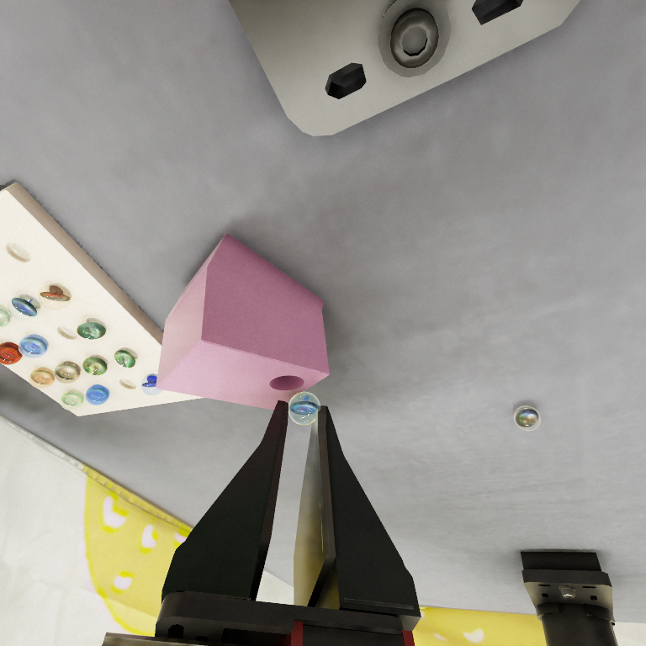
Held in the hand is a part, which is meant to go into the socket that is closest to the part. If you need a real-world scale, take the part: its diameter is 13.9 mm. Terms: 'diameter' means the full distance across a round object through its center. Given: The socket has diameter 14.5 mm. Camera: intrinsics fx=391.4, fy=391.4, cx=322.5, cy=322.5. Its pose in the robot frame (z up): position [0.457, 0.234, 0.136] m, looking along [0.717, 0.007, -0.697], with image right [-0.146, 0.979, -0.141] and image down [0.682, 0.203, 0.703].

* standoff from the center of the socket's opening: 1.5 mm
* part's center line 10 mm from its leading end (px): (304, 414)
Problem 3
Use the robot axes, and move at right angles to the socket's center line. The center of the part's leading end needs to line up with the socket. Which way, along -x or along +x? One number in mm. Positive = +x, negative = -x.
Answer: -7.8
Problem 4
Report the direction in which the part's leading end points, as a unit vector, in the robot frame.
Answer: [-0.07, -0.16, -0.98]
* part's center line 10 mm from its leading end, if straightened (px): (306, 415)
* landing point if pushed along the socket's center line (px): (304, 390)
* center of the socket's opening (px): (286, 383)
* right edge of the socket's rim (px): (304, 381)
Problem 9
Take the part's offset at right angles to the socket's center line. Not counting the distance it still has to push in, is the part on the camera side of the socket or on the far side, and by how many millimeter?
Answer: On the far side, 9.0 mm.
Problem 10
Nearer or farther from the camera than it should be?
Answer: farther
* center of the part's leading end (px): (304, 393)
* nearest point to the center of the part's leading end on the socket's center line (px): (287, 386)
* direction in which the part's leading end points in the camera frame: [-0.01, -0.77, 0.63]
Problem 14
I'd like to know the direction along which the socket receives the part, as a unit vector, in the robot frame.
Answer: [-0.16, -0.26, -0.95]
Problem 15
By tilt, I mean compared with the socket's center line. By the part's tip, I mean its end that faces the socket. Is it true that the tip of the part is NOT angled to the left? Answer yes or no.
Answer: yes
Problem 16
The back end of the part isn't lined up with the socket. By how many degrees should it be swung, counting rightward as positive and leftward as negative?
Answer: +5°
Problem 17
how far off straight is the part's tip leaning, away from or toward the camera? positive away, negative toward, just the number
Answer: +6°
